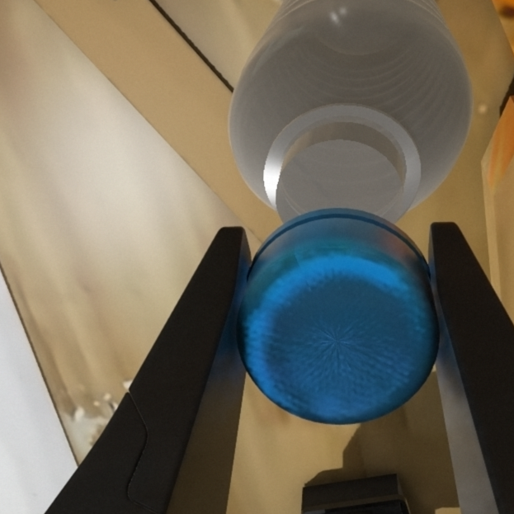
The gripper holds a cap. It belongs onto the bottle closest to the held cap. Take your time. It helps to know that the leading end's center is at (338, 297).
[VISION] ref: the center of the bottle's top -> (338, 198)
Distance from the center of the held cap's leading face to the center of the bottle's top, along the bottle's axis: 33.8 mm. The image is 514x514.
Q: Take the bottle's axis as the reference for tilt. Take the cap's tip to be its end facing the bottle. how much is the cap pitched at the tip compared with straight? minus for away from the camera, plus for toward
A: -9°
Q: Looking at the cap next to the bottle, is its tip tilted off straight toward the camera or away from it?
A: Its tip is tilted off away from the camera.
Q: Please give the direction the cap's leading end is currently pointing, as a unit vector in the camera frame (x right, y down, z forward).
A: [0.12, -0.33, 0.94]
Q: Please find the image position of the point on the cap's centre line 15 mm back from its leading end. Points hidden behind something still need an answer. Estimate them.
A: (337, 337)
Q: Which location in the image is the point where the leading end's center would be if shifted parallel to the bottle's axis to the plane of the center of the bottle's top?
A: (339, 206)
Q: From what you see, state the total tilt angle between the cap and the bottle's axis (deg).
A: 9°
